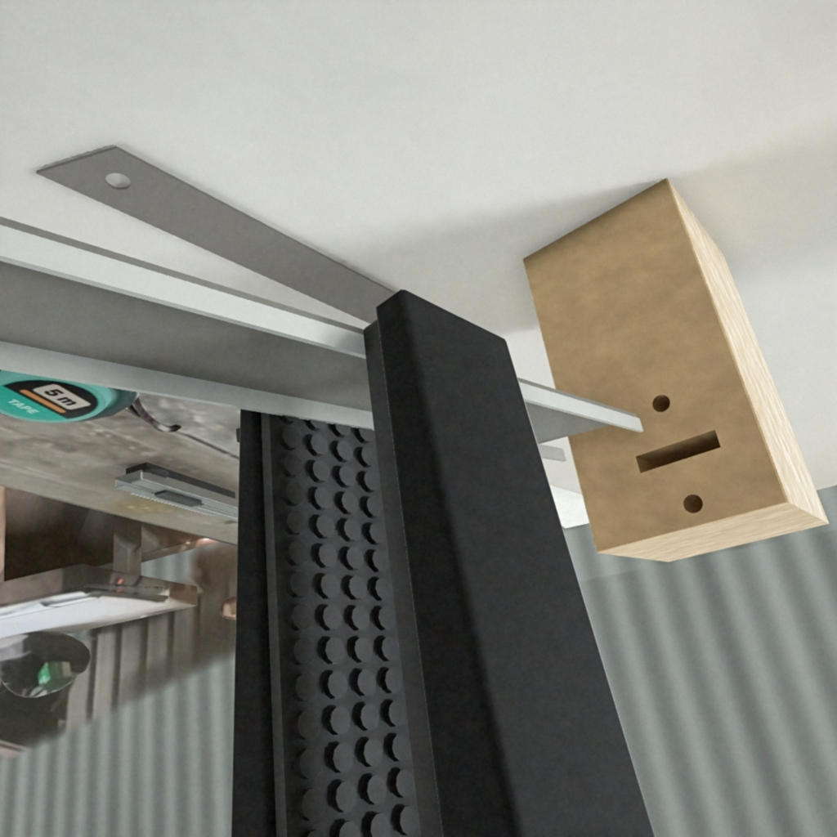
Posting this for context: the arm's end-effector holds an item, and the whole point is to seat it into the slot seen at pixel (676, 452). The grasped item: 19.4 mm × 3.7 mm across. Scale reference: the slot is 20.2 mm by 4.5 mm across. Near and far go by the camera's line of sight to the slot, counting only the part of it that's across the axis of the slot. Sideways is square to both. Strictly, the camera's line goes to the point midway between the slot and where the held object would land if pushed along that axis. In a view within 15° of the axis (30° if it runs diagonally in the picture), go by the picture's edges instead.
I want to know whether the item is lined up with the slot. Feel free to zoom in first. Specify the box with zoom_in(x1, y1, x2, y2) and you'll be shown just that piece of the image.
zoom_in(500, 360, 760, 620)
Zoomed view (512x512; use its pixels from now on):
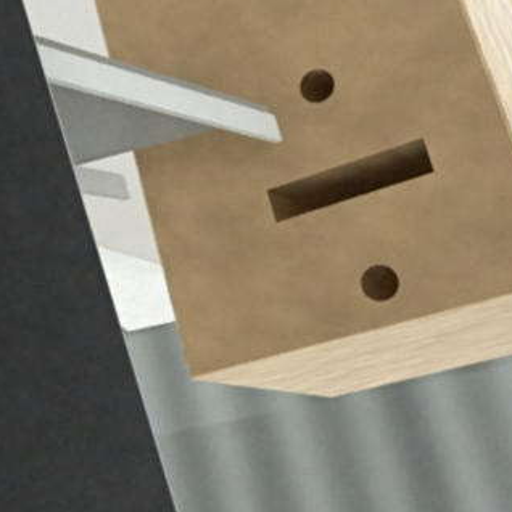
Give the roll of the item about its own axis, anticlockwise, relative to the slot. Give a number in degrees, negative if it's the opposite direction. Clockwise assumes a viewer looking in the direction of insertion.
0
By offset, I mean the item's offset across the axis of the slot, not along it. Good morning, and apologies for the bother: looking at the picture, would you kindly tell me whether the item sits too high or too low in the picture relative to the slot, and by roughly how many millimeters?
Too low, by 5 mm
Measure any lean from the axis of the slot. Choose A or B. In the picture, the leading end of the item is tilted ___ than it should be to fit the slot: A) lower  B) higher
B
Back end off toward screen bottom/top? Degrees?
Toward screen bottom, 5°
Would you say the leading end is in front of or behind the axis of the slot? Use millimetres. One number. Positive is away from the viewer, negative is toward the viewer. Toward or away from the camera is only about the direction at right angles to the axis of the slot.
+4
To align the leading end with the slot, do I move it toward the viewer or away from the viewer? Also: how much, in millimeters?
toward, 4 mm
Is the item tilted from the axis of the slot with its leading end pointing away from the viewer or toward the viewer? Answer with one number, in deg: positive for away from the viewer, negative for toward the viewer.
-1
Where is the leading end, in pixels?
[195, 156]
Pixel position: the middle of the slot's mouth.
[347, 181]
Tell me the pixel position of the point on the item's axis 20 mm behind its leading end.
[98, 133]
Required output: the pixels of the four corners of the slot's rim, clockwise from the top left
[266, 190], [422, 137], [434, 172], [276, 222]
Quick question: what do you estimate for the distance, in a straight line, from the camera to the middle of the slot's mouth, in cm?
17.5 cm
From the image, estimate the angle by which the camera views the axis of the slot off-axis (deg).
21°
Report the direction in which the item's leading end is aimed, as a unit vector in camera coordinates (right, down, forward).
[0.68, 0.13, 0.72]
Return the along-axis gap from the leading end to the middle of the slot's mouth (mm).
32 mm
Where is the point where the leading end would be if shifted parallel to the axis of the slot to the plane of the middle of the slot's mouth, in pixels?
[301, 201]
